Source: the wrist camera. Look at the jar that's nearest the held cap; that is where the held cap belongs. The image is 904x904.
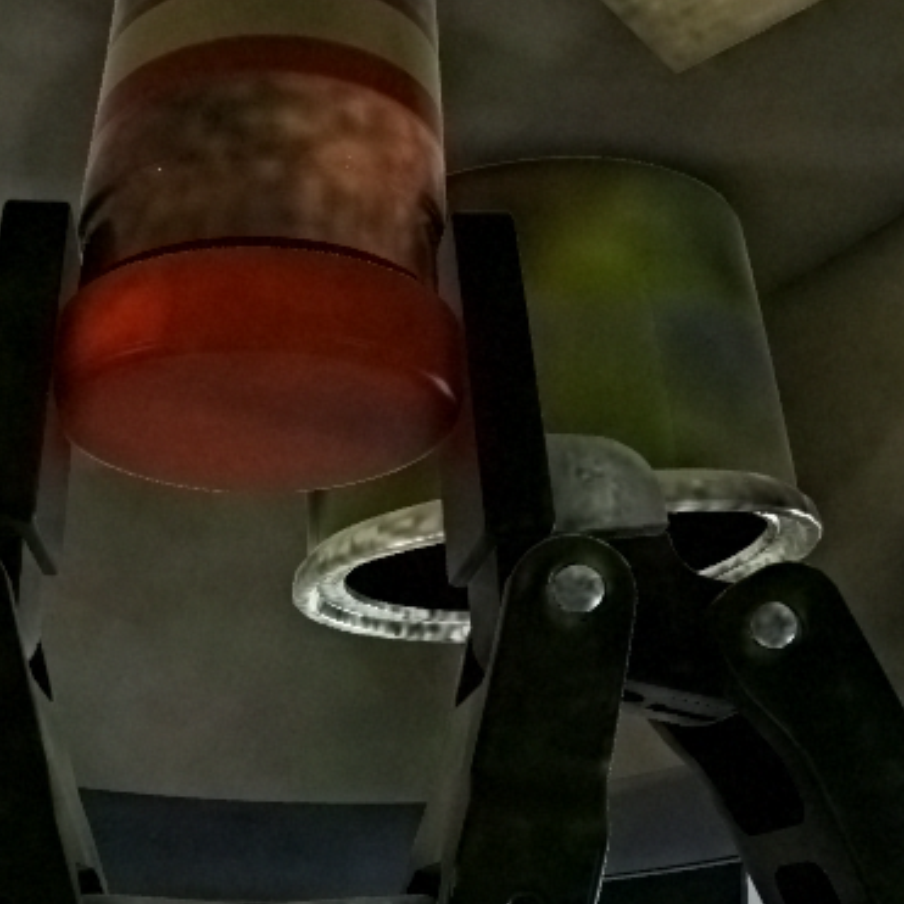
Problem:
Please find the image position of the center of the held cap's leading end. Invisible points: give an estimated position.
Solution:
[257, 344]
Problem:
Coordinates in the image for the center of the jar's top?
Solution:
[255, 325]
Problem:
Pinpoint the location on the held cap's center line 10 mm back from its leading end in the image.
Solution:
[256, 428]
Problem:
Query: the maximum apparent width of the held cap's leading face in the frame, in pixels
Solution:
402 px
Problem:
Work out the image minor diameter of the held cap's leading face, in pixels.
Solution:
175 px
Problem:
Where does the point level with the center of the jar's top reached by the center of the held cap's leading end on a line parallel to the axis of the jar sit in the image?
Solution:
[258, 323]
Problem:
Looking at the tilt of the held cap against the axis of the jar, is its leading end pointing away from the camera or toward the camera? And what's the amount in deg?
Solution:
Away, 1 deg
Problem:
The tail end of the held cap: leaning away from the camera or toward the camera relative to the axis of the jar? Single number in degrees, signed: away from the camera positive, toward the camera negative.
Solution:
-1
